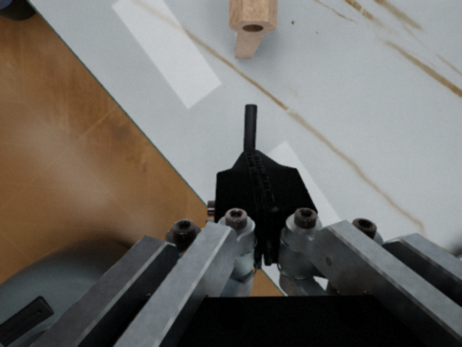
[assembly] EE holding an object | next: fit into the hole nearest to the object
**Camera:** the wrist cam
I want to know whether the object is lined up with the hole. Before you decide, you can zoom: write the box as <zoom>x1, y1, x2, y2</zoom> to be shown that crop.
<zoom>140, 0, 360, 220</zoom>
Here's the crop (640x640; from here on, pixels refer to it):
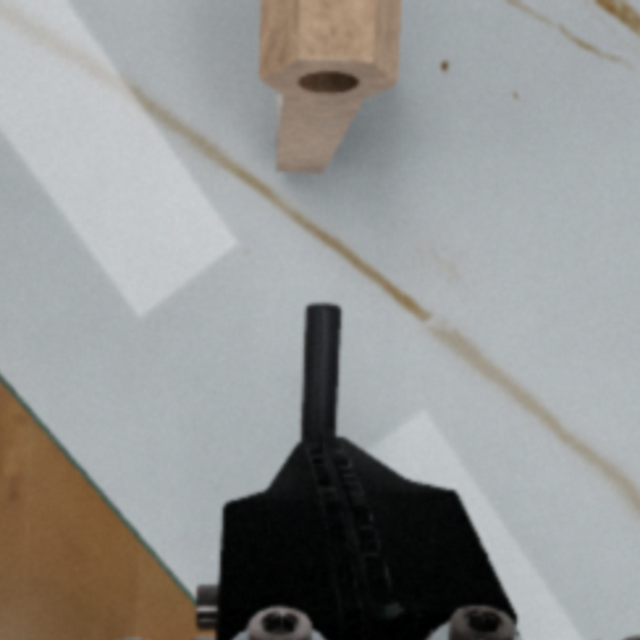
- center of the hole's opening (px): (328, 82)
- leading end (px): (323, 304)
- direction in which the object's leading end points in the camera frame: [0.03, -0.98, -0.19]
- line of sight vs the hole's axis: 72.0°
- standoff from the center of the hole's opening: 33.3 mm
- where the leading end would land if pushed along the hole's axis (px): (332, 77)
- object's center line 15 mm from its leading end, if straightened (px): (319, 399)

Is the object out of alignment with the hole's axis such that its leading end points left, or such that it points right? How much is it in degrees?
right, 0.2°

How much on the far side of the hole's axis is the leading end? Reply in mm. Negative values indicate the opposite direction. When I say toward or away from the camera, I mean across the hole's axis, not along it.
-2.4

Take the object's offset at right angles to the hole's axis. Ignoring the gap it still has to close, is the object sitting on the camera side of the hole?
Yes
